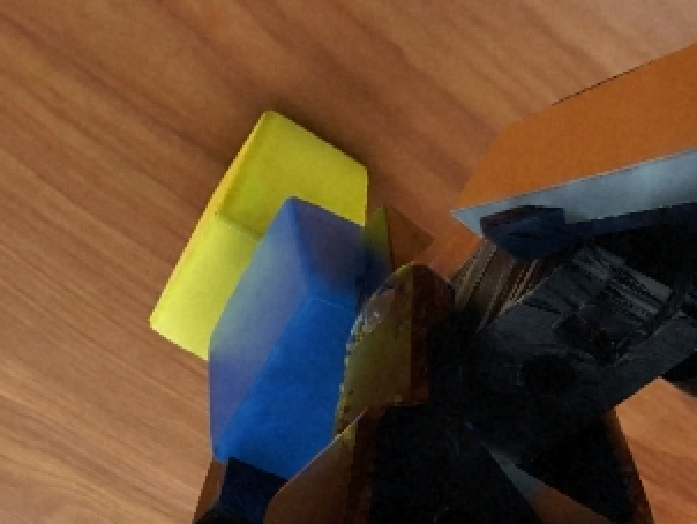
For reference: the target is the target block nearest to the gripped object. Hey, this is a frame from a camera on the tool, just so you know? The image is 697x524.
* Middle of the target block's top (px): [249, 316]
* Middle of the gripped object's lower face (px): [325, 301]
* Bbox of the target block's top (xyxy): [144, 213, 363, 403]
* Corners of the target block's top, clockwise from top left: [215, 213], [363, 298], [279, 403], [144, 330]
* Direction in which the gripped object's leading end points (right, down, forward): [-0.17, -0.36, 0.92]
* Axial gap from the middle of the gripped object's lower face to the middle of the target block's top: 4.4 mm
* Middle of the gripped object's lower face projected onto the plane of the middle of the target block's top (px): [327, 287]

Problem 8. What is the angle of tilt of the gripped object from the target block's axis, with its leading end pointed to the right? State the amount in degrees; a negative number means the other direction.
-11.8

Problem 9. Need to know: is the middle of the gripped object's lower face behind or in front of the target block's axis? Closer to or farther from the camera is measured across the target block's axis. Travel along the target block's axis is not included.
In front

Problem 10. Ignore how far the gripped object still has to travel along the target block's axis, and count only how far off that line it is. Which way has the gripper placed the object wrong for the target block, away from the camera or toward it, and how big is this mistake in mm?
Toward the camera, 9.4 mm.

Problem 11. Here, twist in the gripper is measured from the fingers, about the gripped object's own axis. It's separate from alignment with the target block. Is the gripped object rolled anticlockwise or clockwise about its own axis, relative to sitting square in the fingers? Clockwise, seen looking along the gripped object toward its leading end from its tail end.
Anticlockwise

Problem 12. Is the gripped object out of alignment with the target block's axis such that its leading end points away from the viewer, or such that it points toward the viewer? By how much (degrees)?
4.8° away

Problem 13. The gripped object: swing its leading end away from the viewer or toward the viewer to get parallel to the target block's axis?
Toward

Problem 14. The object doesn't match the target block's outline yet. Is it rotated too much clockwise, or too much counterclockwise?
It's rotated too much counterclockwise.

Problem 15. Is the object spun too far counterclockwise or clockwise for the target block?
Counterclockwise
